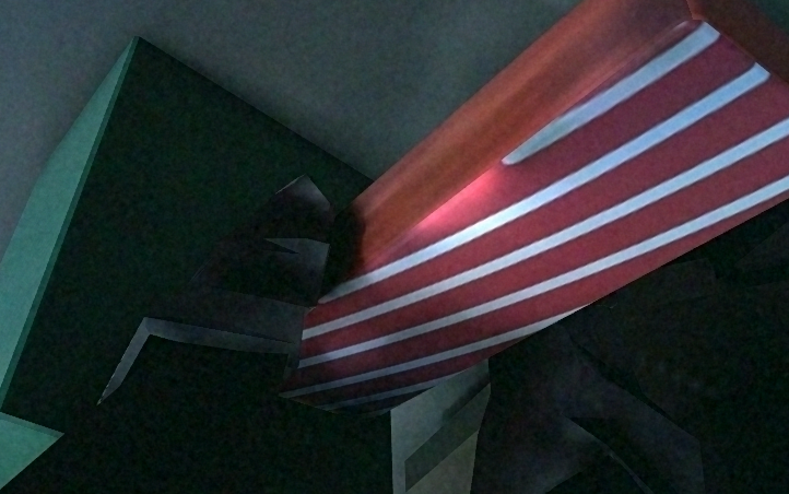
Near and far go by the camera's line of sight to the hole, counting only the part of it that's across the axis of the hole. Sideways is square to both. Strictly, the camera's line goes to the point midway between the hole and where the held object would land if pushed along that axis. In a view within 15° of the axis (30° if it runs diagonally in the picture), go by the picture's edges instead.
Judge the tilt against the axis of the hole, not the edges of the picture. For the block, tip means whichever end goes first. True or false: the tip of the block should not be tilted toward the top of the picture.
True

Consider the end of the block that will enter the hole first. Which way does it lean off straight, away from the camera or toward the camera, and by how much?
Away from the camera, 8°

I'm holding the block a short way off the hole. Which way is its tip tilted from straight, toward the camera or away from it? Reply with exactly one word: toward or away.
away

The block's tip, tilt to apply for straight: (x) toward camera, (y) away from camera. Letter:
x

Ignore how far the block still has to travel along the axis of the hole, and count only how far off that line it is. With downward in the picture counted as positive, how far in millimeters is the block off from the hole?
+2.5 mm

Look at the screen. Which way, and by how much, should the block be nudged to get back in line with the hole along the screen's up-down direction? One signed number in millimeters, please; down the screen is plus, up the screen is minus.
-2.5 mm

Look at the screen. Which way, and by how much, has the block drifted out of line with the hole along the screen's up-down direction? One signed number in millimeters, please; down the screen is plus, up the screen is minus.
+2.5 mm

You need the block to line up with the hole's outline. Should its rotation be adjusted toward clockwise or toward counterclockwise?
It should be adjusted toward clockwise.

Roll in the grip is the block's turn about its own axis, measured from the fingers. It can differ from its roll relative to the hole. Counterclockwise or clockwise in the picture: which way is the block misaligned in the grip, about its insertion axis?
counterclockwise

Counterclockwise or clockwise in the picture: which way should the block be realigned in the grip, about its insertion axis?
clockwise
